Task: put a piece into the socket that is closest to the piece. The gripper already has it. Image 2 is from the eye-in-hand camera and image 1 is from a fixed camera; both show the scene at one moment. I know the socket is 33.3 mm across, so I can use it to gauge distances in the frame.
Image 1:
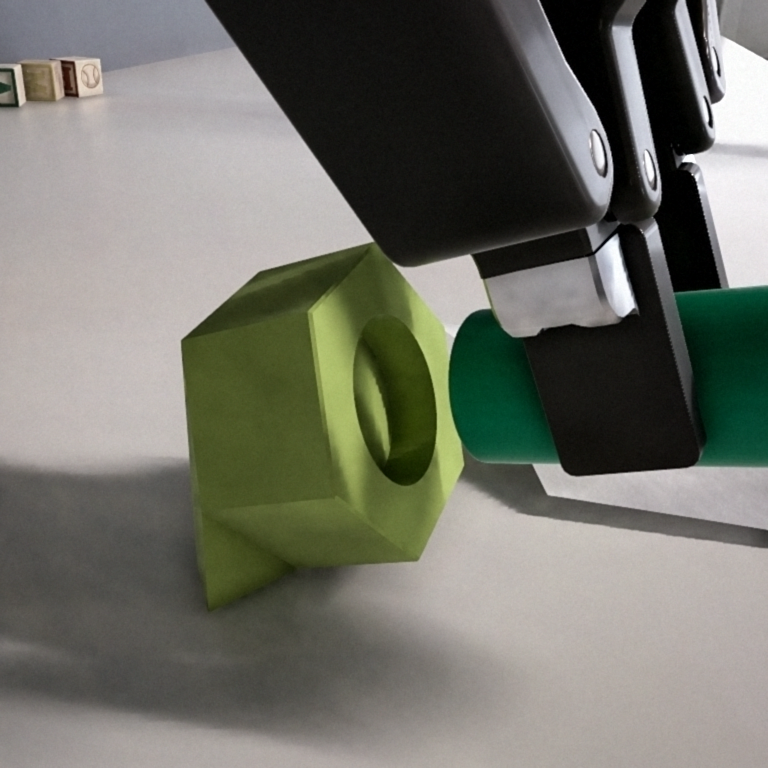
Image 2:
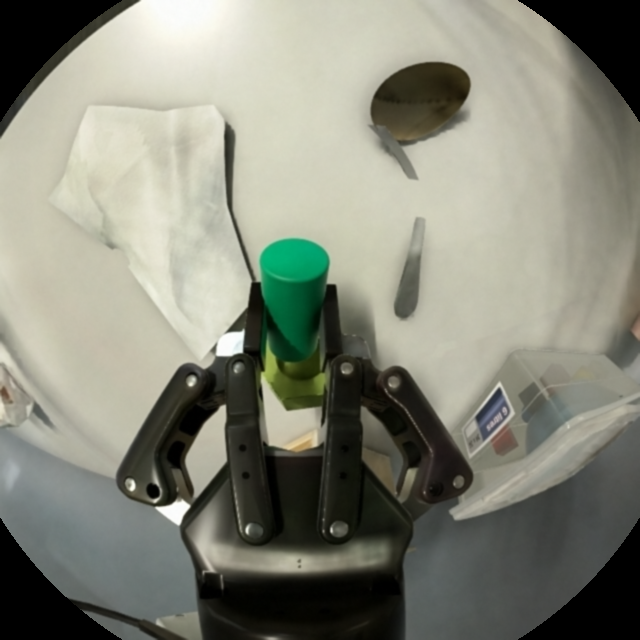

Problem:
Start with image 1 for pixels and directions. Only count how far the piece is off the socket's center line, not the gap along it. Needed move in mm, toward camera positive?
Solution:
4.6 mm
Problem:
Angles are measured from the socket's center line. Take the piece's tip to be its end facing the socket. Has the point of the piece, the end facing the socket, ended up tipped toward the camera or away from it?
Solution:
Away from it
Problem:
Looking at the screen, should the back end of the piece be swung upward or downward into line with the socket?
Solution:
upward
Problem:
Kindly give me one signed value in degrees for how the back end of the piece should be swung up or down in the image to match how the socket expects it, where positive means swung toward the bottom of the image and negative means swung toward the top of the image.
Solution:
-6°
